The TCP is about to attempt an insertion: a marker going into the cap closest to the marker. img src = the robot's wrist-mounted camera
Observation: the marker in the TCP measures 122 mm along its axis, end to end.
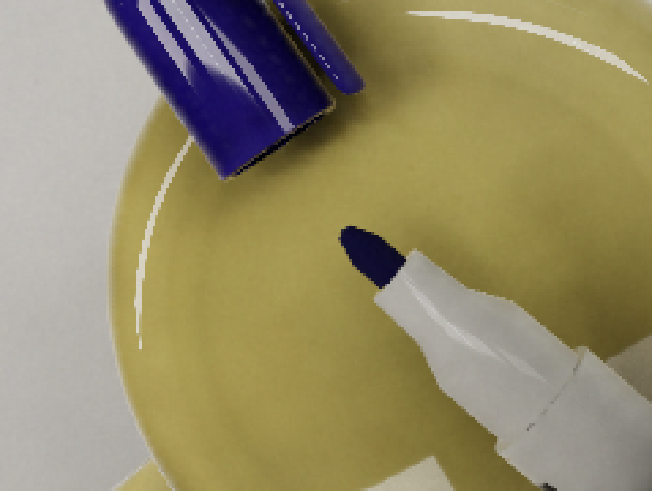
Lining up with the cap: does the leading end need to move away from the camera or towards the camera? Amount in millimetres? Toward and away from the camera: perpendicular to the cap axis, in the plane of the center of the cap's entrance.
Hard to tell from this view: probably between 6 mm away and 35 mm away. I'd look again from closer, or from another side.

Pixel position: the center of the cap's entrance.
[280, 143]

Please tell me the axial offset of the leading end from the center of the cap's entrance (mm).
12

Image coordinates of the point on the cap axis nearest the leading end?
[339, 228]

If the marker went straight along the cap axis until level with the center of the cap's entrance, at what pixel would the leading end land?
[278, 139]

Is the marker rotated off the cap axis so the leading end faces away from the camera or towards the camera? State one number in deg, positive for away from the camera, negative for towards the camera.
-1

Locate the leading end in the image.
[341, 229]

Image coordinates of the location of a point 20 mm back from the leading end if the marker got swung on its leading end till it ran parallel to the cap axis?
[446, 380]

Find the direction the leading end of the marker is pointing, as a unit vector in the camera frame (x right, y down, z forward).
[-0.76, -0.65, -0.06]

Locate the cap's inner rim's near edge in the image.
[278, 141]

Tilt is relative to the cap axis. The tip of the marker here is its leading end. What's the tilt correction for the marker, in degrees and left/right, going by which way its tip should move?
15° right

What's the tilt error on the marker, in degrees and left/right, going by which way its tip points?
15° left

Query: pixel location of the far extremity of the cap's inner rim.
[281, 145]
